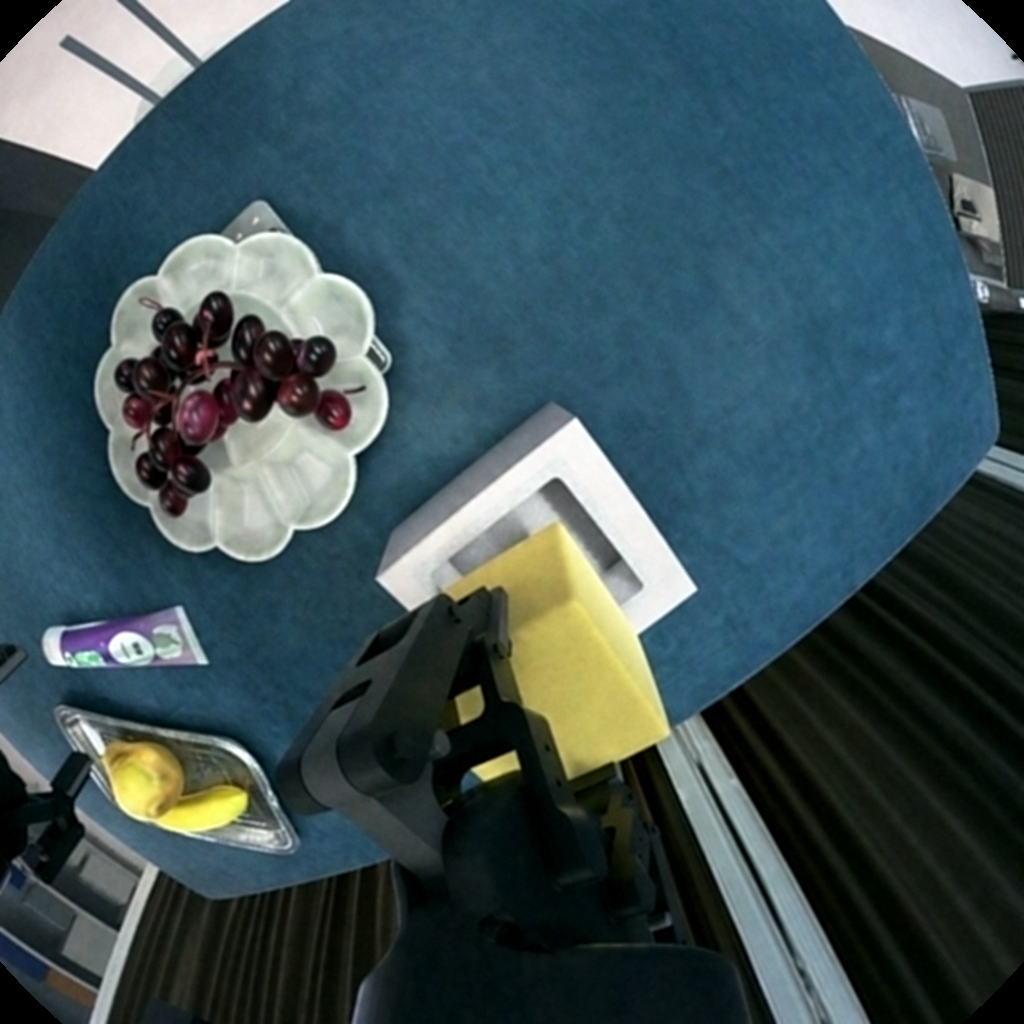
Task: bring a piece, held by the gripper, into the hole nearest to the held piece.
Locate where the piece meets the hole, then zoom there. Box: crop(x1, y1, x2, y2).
crop(320, 370, 710, 760)
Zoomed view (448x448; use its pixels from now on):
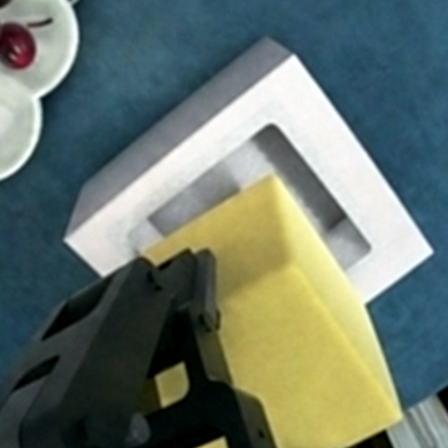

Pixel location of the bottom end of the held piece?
[246, 284]

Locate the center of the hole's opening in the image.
[254, 244]

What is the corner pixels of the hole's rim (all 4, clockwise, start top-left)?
[122, 236], [272, 118], [374, 249], [238, 346]

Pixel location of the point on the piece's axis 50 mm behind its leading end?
[247, 363]

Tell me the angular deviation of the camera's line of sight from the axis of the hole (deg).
30°

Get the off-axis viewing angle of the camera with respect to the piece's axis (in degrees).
31°

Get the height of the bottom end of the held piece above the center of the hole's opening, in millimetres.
10.4 mm

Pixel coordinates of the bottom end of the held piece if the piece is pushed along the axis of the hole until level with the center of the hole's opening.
[242, 271]

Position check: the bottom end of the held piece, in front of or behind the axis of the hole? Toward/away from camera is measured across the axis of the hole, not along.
behind

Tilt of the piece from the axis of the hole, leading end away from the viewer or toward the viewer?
away

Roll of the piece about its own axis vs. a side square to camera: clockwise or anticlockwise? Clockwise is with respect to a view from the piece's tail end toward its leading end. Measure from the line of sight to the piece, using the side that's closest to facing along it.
anticlockwise

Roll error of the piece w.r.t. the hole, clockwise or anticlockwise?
clockwise

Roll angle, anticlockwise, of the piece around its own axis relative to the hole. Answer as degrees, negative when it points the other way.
-4

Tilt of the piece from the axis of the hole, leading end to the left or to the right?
right

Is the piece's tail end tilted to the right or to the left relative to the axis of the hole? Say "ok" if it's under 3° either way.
left

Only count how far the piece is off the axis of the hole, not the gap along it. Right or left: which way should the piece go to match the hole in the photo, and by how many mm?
Right, 7.5 mm

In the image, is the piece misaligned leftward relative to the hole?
Yes
